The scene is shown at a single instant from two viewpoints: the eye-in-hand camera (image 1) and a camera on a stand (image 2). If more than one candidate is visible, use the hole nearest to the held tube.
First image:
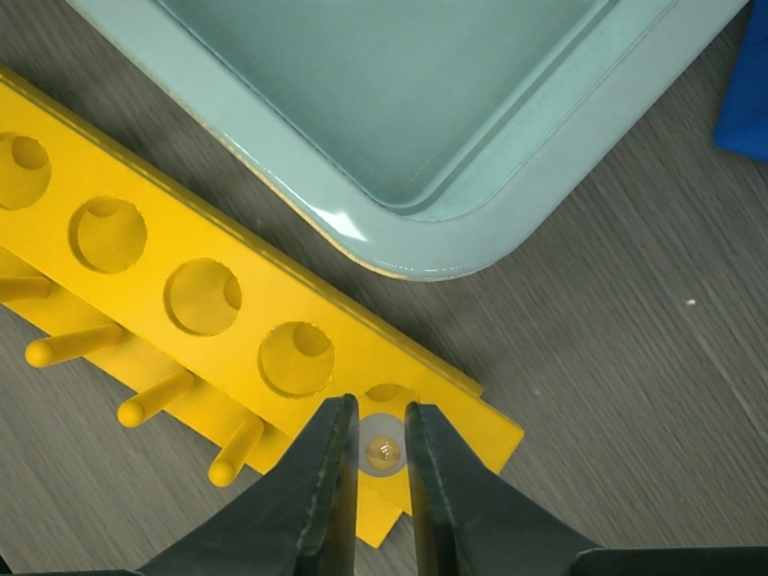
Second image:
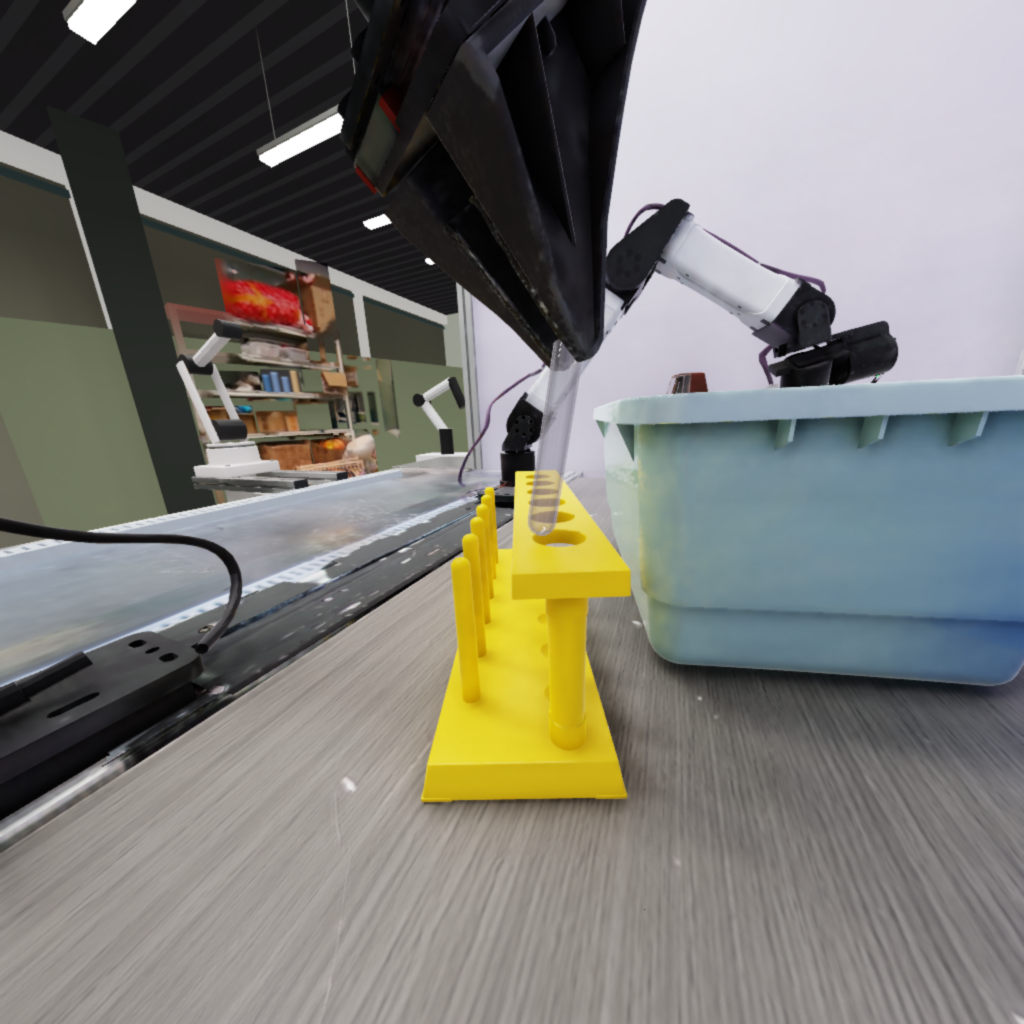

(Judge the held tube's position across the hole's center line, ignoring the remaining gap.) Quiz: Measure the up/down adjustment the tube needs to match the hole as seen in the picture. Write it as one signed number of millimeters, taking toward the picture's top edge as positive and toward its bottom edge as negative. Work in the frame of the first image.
+8.6 mm

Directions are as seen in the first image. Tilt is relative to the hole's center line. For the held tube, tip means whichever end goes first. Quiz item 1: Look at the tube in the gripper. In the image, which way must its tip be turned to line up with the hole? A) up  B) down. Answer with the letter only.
A

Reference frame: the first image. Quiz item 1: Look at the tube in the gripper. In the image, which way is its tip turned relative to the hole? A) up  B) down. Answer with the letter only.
B

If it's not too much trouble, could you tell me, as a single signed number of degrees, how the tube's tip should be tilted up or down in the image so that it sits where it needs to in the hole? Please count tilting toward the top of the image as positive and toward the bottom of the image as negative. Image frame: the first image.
+15°

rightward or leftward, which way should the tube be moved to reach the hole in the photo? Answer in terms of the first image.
rightward

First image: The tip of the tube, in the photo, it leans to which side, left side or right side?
right

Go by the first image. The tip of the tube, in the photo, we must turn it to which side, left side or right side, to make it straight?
left
